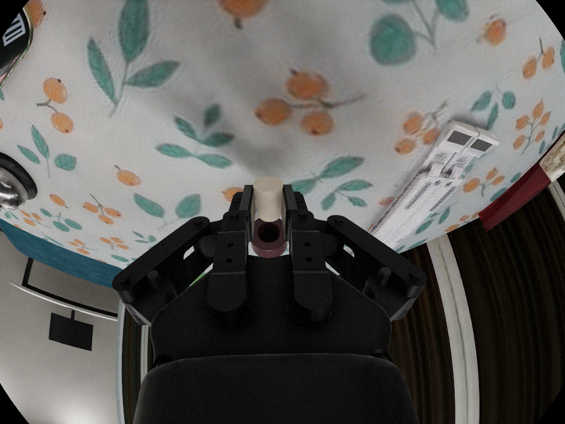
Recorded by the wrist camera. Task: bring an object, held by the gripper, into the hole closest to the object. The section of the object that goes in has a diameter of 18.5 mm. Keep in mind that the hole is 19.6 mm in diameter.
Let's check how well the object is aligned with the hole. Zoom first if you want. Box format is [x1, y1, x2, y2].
[210, 160, 320, 270]
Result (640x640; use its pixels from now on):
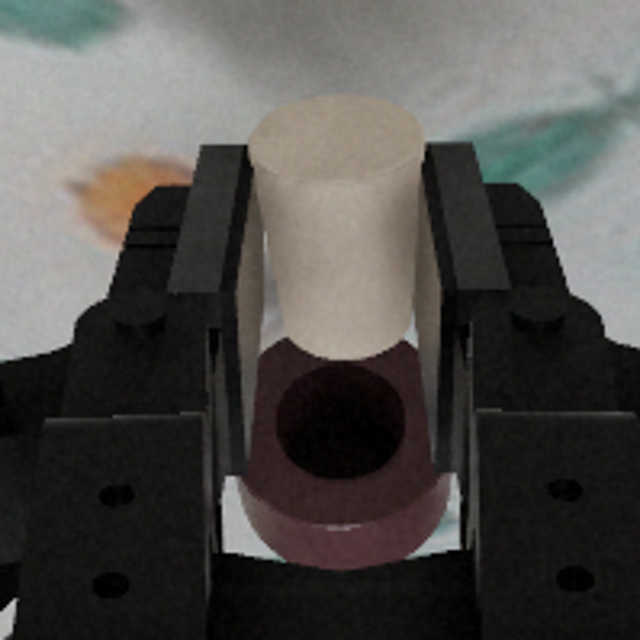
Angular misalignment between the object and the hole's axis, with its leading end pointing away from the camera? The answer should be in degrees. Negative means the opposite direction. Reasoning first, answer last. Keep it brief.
If it were straight, the object would be seen about 31° from end-on
It's seen about 52° from end-on
Its rear end leans 52 - 31 = 21° farther from the camera, so its leading end points closer to the camera
=> -21
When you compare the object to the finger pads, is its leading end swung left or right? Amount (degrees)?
right, 3°
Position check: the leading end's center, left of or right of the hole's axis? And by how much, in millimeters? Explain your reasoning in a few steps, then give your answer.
Leading end at (347,321), hole at (340,420)
Gap along the axis ≈ 35.9 mm
Pushed straight in, it lands at (355,447)
Its miss has a component of 12.6 px right
Scale that way ≈ 6.71 px/mm
Offset = 12.6 / 6.71 = 1.9 mm
=> right, 1.9 mm
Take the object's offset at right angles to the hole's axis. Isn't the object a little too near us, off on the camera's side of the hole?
Yes
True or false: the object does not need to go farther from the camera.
False
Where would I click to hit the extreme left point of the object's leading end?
(283,325)
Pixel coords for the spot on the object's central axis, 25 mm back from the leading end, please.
(337,148)
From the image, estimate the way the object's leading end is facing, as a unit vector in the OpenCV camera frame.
[0.02, 0.79, 0.61]
